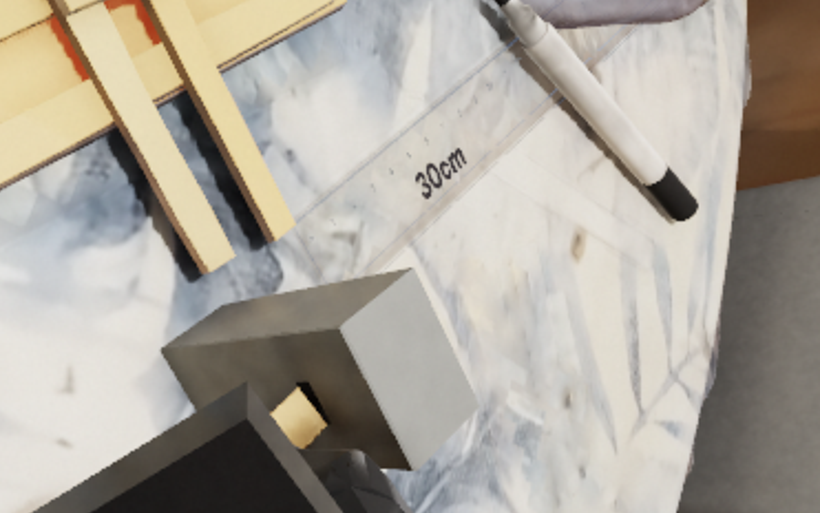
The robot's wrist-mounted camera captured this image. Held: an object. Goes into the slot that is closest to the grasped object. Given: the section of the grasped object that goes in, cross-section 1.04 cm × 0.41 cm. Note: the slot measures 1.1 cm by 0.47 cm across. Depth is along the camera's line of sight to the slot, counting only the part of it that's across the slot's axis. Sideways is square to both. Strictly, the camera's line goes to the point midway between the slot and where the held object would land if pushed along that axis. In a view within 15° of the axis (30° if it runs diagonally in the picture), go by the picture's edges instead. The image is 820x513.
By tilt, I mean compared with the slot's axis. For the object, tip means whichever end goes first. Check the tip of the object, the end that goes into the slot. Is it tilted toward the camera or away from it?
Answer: Toward the camera
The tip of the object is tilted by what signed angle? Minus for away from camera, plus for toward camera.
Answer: +8°
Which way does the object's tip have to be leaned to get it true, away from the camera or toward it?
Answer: Away
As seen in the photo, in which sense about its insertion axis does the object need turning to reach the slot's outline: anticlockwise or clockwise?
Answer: clockwise
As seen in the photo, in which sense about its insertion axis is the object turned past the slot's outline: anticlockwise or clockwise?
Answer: anticlockwise
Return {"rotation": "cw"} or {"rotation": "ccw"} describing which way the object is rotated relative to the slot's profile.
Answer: {"rotation": "ccw"}
